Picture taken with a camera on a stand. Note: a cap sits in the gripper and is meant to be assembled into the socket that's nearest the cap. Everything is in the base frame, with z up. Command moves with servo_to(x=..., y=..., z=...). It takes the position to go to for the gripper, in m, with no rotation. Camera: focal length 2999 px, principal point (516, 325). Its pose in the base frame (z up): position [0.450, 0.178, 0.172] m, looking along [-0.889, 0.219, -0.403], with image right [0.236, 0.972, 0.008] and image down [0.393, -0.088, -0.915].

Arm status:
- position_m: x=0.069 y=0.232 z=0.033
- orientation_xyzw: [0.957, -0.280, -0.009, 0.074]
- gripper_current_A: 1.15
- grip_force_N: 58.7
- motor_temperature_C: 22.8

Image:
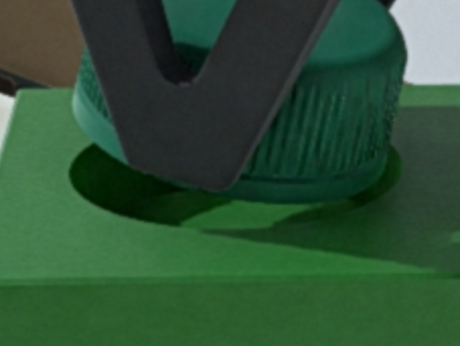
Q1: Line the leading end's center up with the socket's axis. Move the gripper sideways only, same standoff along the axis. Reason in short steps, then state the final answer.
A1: Now at x=0.069 y=0.232 z=0.033
Move by x=0.000 y=0.001 z=0.000
x: 0.069 + 0.000 = 0.069
y: 0.232 + 0.001 = 0.233
z: 0.033 + 0.000 = 0.033
Answer: servo_to(x=0.069, y=0.233, z=0.033)

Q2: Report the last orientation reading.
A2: [0.957, -0.280, -0.009, 0.074]
